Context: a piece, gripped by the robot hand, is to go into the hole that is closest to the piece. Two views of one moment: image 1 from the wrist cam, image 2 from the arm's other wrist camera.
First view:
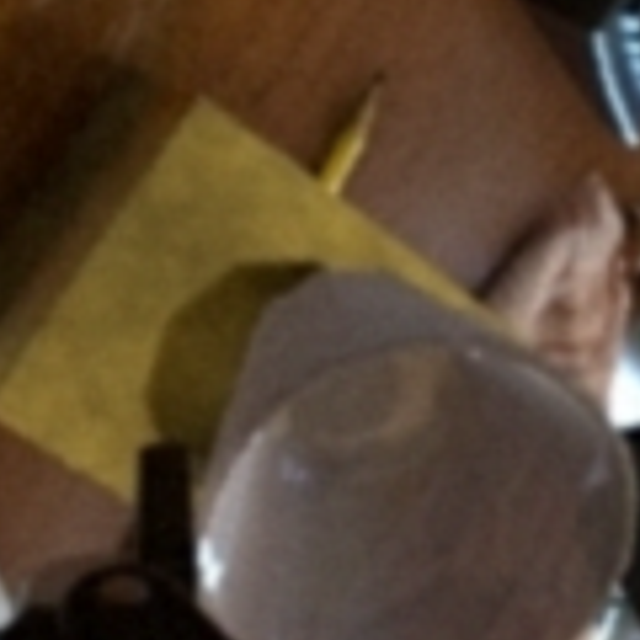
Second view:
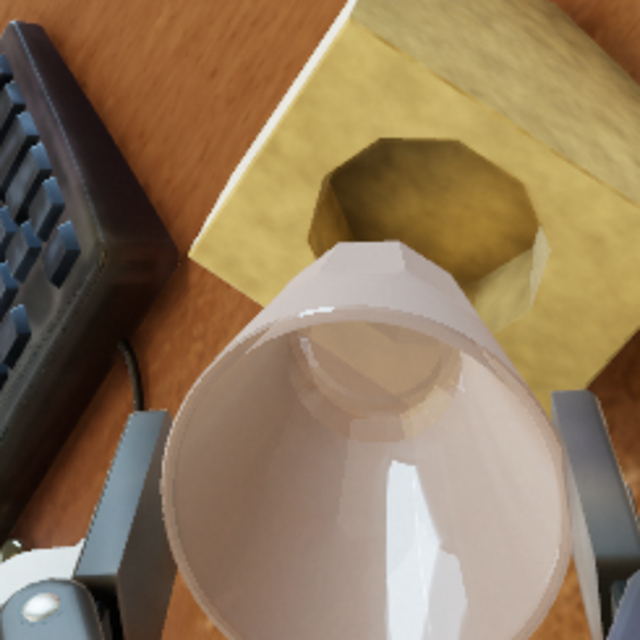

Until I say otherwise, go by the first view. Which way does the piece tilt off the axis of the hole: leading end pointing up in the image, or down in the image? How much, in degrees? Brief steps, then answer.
Leading end at [349, 363]
50 mm back along its center line: [410, 522]
If it were straight, that would be at [464, 462]
The difference has a component of 59.3 px down in the image
At about 7.2 px/mm, that's 59.3 / 7.2 = 8.2 mm
Its back end leans asin(8.2 / 50) = 9° that way, so its leading end points up in the image
Final answer: up, 9 degrees

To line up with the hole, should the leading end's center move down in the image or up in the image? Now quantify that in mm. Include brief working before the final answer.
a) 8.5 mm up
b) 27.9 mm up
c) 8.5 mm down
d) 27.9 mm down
Leading end at [349, 363], hole at [277, 388]
Gap along the axis ≈ 16.1 mm
Pushed straight in, it lands at [321, 340]
Its miss has a component of 46.1 px up in the image
Scale that way ≈ 5.41 px/mm
Offset = 46.1 / 5.41 = 8.5 mm
Final answer: c

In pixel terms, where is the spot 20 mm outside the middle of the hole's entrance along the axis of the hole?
[307, 422]

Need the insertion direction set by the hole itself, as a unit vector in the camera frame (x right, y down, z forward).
[-0.16, -0.26, 0.95]

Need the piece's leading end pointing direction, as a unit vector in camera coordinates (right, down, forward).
[-0.03, -0.42, 0.91]

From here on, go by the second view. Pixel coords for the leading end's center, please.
[375, 327]

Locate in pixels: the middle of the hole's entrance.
[425, 244]

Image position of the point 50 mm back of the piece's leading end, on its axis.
[365, 479]

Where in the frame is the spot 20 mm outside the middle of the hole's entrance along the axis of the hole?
[413, 302]

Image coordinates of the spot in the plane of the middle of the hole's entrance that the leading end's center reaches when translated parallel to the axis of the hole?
[387, 280]
